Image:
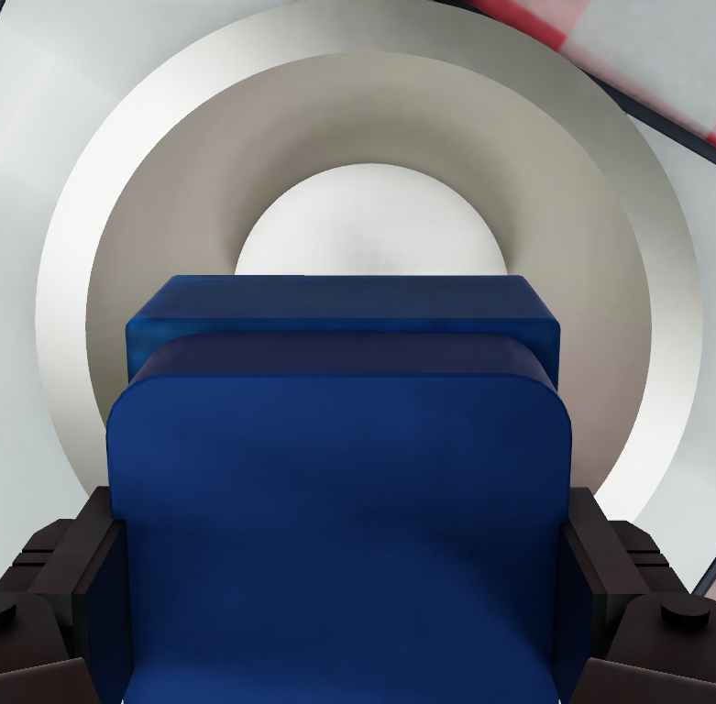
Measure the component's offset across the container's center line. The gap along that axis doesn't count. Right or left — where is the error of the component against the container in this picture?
Left
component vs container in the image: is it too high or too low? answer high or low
low
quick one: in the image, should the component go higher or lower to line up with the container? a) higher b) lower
a
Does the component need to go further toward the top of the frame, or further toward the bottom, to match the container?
Further toward the top
